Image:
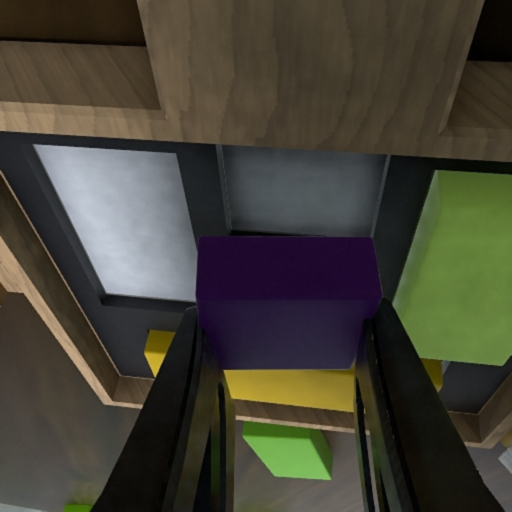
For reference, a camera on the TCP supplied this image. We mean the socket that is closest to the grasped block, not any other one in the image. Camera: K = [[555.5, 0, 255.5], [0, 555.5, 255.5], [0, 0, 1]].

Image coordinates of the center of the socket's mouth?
[299, 201]
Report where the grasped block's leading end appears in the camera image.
[280, 280]
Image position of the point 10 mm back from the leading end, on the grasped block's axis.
[283, 332]
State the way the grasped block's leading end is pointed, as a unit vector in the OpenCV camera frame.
[-0.02, -0.83, 0.56]
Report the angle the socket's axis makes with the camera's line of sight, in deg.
49°
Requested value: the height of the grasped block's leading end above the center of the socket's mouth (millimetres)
16.7 mm
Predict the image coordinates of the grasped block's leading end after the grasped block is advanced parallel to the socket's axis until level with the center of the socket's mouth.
[289, 207]
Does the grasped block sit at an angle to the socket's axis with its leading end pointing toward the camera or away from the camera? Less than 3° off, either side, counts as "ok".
ok
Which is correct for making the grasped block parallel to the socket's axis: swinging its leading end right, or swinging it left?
Right
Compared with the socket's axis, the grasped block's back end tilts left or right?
Right
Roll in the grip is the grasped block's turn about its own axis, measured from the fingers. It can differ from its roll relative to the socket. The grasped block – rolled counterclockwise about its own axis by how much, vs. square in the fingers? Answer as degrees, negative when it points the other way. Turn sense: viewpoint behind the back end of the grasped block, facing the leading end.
-8
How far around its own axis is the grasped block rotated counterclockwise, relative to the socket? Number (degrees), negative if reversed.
-4
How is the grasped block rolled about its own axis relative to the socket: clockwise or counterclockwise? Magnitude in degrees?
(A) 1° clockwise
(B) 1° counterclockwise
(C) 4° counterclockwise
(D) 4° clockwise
D
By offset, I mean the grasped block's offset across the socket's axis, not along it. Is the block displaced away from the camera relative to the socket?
Yes
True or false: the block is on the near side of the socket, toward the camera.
False
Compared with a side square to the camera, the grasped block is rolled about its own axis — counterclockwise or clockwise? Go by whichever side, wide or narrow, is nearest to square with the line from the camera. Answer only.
Clockwise
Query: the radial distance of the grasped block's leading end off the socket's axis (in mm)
2.7 mm
